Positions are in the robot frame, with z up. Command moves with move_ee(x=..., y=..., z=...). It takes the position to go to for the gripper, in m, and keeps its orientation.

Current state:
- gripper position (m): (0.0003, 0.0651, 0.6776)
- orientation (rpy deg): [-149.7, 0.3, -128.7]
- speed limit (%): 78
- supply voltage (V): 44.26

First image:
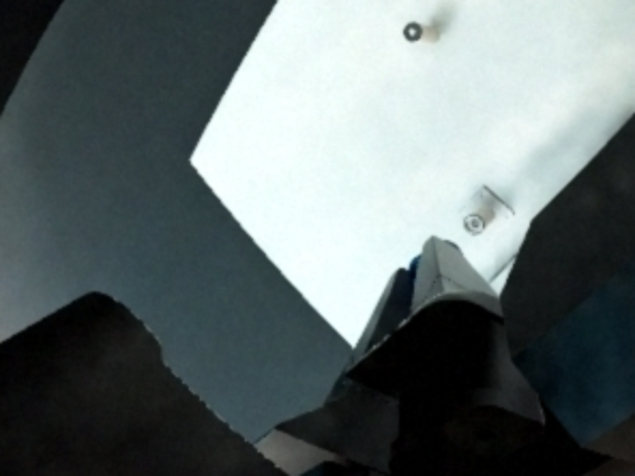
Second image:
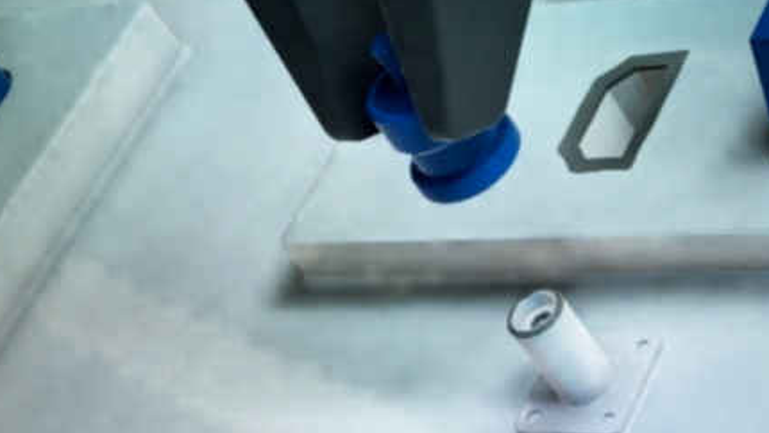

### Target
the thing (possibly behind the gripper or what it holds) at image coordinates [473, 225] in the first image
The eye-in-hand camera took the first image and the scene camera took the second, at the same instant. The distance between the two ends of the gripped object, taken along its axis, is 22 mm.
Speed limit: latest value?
78%
